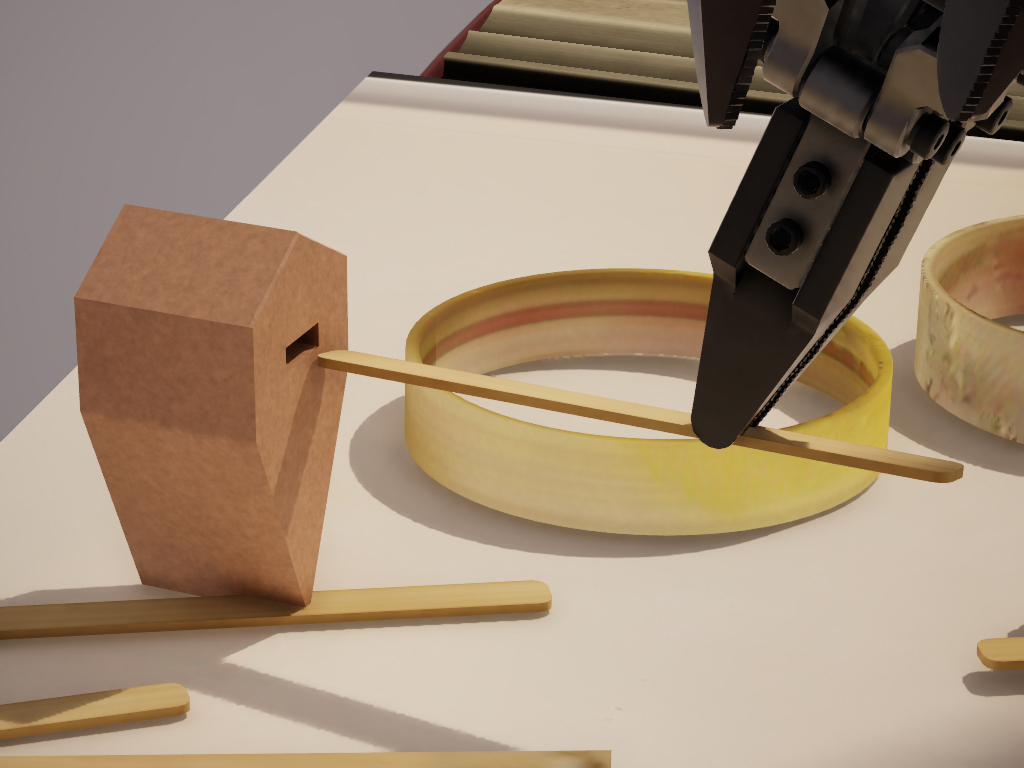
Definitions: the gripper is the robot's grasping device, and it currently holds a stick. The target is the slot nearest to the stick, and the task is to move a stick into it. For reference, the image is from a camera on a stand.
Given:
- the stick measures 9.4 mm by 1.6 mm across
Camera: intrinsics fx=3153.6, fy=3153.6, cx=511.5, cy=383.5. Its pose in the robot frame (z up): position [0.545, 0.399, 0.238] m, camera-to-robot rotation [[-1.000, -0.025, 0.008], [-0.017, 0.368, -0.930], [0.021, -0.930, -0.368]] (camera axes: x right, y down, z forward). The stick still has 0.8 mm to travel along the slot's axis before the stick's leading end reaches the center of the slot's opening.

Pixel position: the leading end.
(326, 357)
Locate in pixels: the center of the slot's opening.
(302, 347)
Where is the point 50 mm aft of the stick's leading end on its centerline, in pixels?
(589, 406)
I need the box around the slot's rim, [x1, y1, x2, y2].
[285, 322, 318, 372]
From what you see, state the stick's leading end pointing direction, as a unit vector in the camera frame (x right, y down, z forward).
[-0.88, -0.16, 0.46]
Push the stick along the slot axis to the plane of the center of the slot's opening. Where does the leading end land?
(321, 356)
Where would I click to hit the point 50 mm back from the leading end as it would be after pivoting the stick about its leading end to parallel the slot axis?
(603, 405)
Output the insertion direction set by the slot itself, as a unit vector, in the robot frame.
[0.93, -0.37, 0.00]
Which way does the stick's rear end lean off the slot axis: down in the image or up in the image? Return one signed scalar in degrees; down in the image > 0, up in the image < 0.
1
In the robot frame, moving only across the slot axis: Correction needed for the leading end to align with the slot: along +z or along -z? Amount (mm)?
+z, 4.1 mm
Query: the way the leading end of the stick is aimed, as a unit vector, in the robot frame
[0.88, -0.47, -0.04]
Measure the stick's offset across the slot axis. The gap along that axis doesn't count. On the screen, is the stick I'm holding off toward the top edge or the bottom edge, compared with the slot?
bottom
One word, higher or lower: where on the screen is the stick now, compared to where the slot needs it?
lower
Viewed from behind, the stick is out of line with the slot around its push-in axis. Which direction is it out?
Clockwise
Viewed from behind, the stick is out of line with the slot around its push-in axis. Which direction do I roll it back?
Counterclockwise
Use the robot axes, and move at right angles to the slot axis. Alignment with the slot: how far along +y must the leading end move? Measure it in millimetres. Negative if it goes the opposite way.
6.7
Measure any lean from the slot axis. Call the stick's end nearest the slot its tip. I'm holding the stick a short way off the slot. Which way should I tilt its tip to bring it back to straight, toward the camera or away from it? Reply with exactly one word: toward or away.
toward
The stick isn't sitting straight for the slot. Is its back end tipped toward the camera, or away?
Toward
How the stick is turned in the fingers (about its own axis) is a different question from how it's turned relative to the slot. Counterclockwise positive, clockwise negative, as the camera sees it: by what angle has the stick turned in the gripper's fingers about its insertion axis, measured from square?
-9°
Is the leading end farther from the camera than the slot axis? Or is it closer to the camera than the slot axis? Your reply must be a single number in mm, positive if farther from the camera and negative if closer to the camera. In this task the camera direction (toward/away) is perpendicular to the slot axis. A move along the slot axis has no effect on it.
8.3
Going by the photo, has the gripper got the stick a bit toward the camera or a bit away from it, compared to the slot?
A bit away from the camera, 8.3 mm.
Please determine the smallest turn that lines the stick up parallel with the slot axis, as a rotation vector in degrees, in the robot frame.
[-1, -2, 6]
